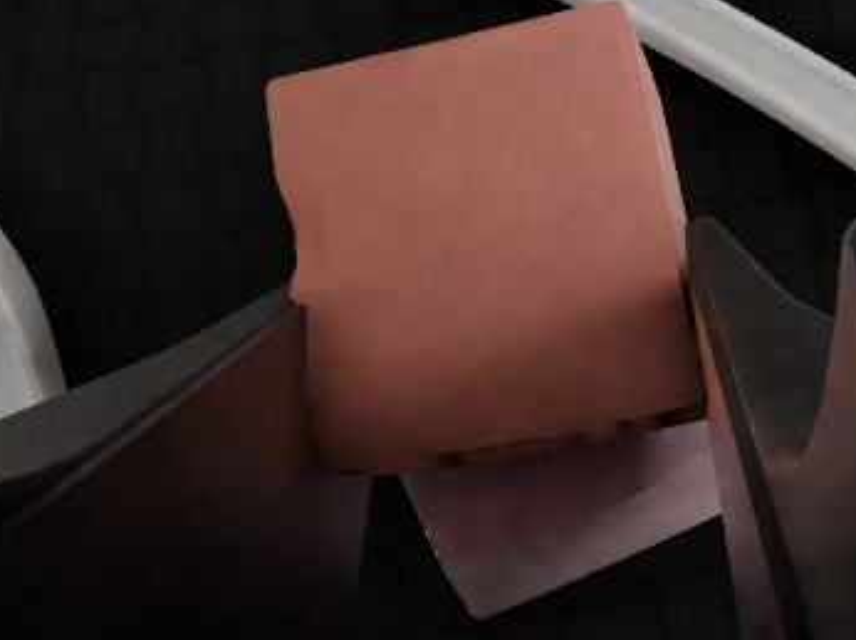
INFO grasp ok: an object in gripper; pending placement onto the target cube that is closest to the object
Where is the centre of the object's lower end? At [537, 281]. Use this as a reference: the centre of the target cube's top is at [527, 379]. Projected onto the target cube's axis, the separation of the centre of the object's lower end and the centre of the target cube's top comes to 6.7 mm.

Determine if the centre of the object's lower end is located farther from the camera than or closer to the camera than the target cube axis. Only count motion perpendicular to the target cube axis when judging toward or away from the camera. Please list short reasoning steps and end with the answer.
Lower end at [537, 281], target cube at [527, 379]
Gap along the axis ≈ 6.7 mm
Pushed straight on, it lands at [542, 302]
Its miss has a component of 70.6 px farther from the camera
Scale that way ≈ 8.52 px/mm
Offset = 70.6 / 8.52 = 8.3 mm
Final answer: Farther
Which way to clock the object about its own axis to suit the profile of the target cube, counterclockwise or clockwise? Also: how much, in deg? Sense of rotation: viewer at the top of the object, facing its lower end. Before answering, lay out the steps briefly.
Across its lower end, its midline runs from [507, 119] to [567, 448]
Matched to the target cube, that would run from [465, 135] to [613, 433]
So it's rolled about 16° clockwise
Final answer: 16° counterclockwise
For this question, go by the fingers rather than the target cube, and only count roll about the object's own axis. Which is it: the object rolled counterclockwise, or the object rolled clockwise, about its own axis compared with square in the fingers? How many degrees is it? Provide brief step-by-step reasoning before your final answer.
Across its lower end, its midline runs from [507, 119] to [567, 448]
Square in the fingers, that would run from [523, 116] to [550, 450]
So it's rolled about 6° counterclockwise
Final answer: 6° counterclockwise
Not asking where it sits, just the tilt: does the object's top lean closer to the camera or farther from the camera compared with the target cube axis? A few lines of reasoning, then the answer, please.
Lower end at [537, 281]
30 mm back along its center line: [472, 239]
If it were straight, that would be at [509, 157]
The difference has a component of 64.9 px closer to the camera
At about 10.37 px/mm, that's 64.9 / 10.37 = 6.3 mm
Its top leans asin(6.3 / 30) = 12° that way, so its lower end points farther from the camera
Final answer: Closer
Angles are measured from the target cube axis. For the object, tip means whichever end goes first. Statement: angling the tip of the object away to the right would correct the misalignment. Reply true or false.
false
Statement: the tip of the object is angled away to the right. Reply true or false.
true
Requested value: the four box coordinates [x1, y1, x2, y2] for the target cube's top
[325, 188, 744, 583]
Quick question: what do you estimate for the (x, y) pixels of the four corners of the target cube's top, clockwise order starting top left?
[325, 309], [605, 188], [744, 444], [440, 583]
